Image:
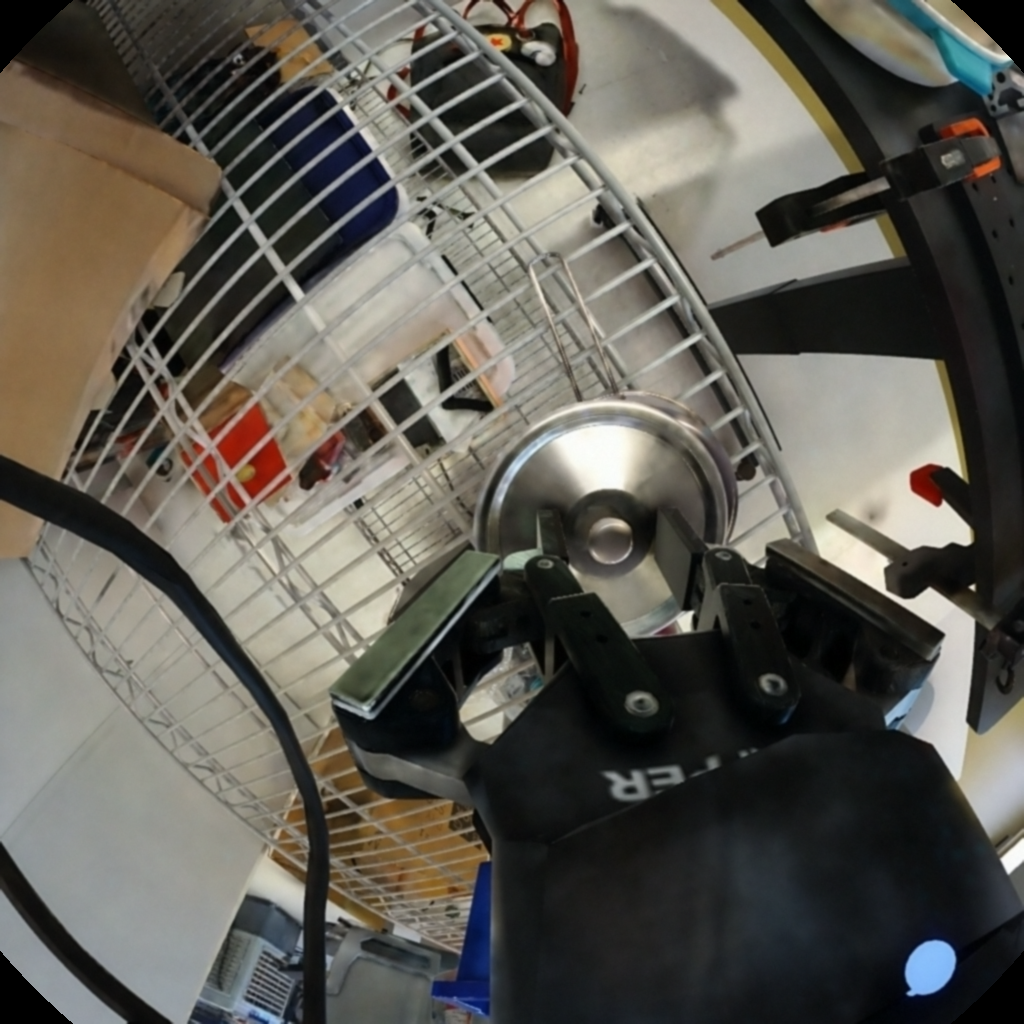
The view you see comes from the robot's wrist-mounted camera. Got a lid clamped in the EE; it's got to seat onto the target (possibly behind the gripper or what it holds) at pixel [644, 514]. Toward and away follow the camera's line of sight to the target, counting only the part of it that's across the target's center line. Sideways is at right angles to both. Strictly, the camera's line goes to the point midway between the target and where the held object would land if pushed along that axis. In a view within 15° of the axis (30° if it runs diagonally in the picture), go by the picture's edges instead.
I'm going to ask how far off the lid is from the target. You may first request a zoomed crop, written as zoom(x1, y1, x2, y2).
zoom(370, 250, 840, 720)
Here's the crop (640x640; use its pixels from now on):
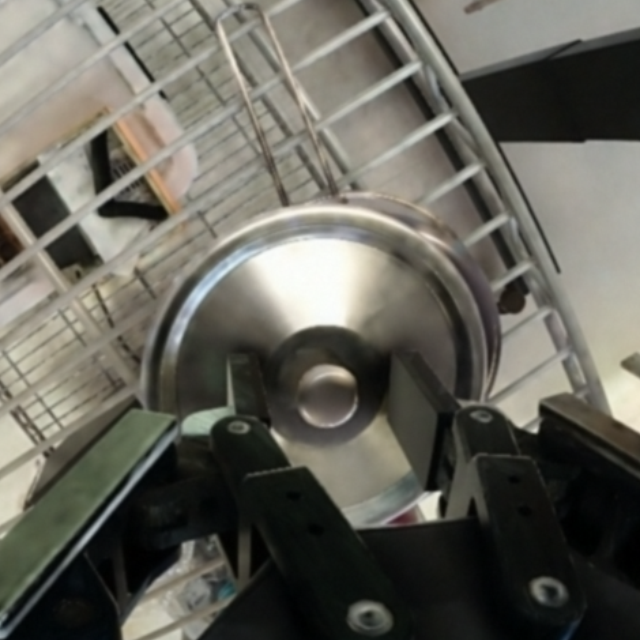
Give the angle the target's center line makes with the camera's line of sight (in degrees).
23
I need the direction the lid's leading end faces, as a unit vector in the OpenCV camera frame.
[0.01, -0.27, 0.96]
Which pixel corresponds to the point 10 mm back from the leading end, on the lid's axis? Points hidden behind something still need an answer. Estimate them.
[327, 395]
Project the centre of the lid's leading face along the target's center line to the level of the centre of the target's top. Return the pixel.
[314, 368]
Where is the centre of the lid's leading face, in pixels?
[320, 383]
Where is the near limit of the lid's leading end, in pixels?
[244, 252]
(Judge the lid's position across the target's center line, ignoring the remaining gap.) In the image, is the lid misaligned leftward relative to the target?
Yes
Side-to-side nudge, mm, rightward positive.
16.7 mm
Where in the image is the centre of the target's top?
[373, 360]
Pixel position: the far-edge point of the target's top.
[426, 466]
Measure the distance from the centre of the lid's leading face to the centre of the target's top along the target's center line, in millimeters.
13.0
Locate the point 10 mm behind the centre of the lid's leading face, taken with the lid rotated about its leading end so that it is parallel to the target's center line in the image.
[325, 397]
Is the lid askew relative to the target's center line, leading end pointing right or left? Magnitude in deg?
3° left
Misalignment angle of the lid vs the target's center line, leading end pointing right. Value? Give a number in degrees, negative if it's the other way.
-3
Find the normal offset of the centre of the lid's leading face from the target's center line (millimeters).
18.2
